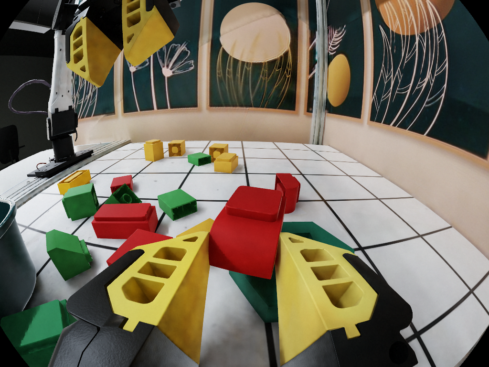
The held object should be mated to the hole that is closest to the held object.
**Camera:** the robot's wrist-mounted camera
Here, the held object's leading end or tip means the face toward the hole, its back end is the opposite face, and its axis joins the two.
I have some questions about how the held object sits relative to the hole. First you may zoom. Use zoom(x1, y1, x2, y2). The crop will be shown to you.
zoom(110, 117, 360, 367)
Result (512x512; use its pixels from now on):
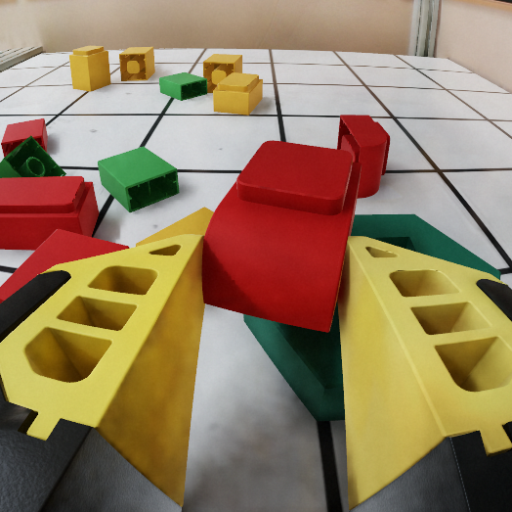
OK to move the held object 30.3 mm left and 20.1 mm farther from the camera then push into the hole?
No. That move goes the wrong way. Turn the held object 16 degrees counterclockwise, as seen from its back end. Move the held object 30.3 mm right and 20.1 mm farther from the camera. Then push it straight in.
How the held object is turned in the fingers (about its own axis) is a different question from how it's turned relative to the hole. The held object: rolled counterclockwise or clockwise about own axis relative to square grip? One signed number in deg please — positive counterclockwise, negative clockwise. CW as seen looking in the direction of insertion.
-15
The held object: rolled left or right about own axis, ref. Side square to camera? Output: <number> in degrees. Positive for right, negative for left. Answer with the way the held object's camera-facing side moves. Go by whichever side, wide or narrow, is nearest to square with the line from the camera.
-12
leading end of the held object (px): [287, 255]
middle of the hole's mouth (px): [383, 280]
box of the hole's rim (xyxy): [328, 236, 449, 337]
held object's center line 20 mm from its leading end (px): [290, 194]
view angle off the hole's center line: 48 degrees
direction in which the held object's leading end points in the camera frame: [-0.02, 0.91, 0.41]
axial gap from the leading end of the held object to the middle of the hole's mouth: 22.1 mm
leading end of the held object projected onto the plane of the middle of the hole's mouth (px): [284, 308]
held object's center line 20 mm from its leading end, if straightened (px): [291, 193]
